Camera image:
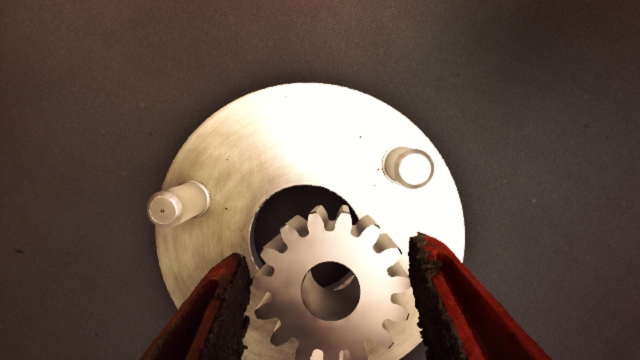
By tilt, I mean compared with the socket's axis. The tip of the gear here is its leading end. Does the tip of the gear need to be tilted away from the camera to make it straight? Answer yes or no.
no
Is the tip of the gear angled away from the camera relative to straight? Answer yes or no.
yes
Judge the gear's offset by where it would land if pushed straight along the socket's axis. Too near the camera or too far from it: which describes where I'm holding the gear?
Too near the camera.
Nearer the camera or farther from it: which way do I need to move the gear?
Farther from it.
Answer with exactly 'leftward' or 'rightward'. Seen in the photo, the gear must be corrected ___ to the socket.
leftward
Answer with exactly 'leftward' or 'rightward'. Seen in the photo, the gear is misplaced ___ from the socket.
rightward
